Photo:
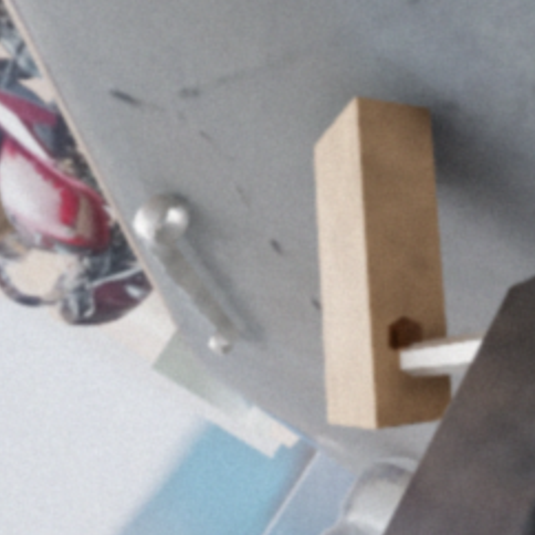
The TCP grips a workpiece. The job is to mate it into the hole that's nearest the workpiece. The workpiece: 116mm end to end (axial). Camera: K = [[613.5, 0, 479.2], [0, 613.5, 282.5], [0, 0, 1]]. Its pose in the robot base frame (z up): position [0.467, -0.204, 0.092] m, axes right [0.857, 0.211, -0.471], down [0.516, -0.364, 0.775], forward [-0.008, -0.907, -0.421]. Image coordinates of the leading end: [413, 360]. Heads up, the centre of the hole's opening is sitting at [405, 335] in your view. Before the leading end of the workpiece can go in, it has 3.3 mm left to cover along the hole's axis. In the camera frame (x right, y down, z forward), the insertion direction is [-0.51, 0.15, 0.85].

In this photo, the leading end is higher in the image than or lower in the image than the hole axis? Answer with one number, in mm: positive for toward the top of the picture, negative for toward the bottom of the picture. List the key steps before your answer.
Leading end at [413, 360], hole at [405, 335]
Gap along the axis ≈ 3.3 mm
Pushed straight in, it lands at [407, 360]
Its miss has a component of 24.9 px toward the bottom of the picture
Scale that way ≈ 4.45 px/mm
Offset = 24.9 / 4.45 = 5.6 mm
Answer: -5.6

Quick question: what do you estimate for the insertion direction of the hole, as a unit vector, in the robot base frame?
[-0.36, -0.93, 0.00]

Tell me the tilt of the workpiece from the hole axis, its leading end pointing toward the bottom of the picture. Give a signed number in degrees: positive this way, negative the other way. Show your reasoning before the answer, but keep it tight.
Leading end at [413, 360]
20 mm back along its center line: [456, 353]
If it were straight, that would be at [456, 355]
The difference has a component of 1.6 px toward the top of the picture
At about 5.22 px/mm, that's 1.6 / 5.22 = 0.3 mm
Its back end leans asin(0.3 / 20) = 1° that way, so its leading end points toward the bottom of the picture
Answer: 1

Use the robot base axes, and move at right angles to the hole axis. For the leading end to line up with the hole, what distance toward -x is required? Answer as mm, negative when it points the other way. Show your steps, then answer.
Move toward the bottom of the picture ≈ -5.6 mm, along [0.64, -0.25, 0.73]
Move further from the camera ≈ 0.4 mm, along [0.68, -0.26, -0.69]
x: -5.6 × 0.64 + 0.4 × 0.68 = -3.3 mm
Answer: 3.3

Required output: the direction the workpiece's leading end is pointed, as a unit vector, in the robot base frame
[-0.35, -0.94, 0.01]
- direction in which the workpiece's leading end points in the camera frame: [-0.50, 0.17, 0.85]
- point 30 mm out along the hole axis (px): [471, 322]
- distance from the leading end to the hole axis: 5.6 mm
